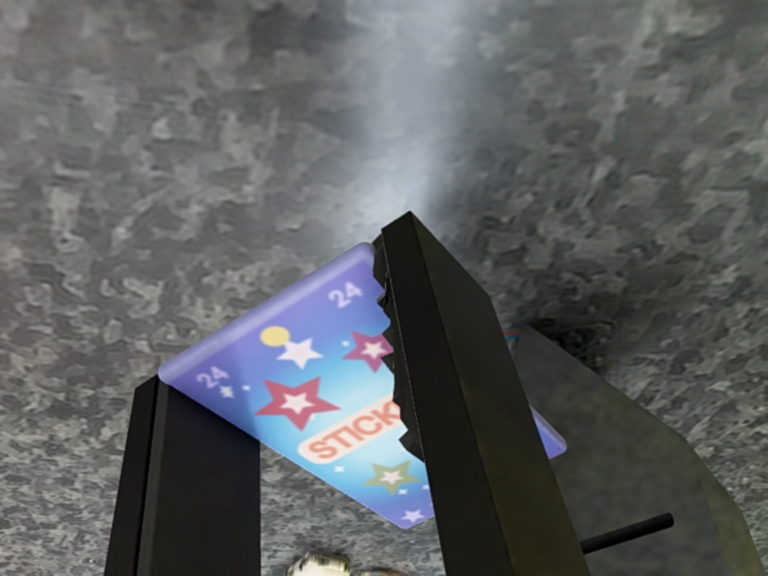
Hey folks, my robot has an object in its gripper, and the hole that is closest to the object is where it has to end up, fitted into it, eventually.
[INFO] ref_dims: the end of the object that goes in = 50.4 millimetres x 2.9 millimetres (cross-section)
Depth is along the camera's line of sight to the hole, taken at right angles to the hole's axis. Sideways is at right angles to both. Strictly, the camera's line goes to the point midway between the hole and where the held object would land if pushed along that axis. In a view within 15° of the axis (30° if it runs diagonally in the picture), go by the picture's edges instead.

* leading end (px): (483, 488)
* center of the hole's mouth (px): (578, 549)
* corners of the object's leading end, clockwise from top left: (406, 520), (563, 444), (566, 453), (408, 530)
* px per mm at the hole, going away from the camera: 3.6
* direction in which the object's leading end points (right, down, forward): [0.58, 0.54, 0.61]
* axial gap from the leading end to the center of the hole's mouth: 26.4 mm
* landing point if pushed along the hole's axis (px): (530, 526)
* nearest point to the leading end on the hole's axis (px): (531, 511)

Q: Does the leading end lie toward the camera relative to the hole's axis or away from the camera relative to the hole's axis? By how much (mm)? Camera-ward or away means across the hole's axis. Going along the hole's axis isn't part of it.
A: away, 15.2 mm

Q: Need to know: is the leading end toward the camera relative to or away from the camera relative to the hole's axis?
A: away

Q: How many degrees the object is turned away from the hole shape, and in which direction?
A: 5° counterclockwise

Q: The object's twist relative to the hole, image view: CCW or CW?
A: CCW

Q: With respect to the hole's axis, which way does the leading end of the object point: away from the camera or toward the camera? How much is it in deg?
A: toward, 1°

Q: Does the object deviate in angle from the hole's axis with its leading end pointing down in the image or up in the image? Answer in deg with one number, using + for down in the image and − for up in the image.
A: 0
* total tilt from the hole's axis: 1°
